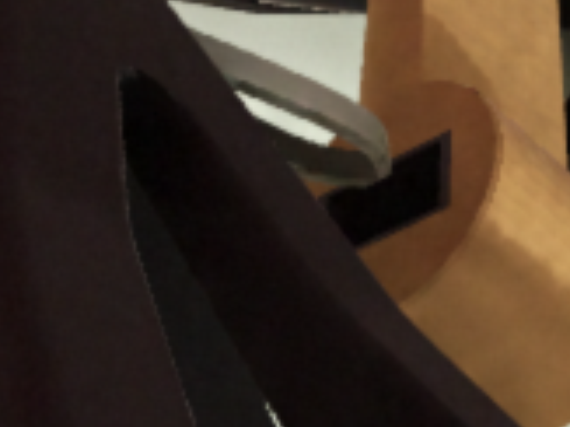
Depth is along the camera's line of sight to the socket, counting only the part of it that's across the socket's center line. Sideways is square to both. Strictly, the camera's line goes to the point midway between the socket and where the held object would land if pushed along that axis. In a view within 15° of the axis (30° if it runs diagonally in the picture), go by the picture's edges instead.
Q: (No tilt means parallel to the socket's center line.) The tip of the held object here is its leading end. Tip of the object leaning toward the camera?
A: No

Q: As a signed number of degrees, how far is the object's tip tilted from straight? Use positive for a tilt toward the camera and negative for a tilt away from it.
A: -10°

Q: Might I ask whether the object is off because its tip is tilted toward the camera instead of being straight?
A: No

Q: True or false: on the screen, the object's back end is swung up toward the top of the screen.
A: False

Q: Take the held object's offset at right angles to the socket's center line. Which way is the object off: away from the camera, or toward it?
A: toward

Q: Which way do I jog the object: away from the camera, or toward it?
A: away

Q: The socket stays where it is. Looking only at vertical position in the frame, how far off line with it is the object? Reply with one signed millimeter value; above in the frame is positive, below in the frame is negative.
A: +2.2 mm

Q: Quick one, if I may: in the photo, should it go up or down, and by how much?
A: Down, 2.2 mm

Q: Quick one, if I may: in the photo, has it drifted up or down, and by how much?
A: Up, 2.2 mm
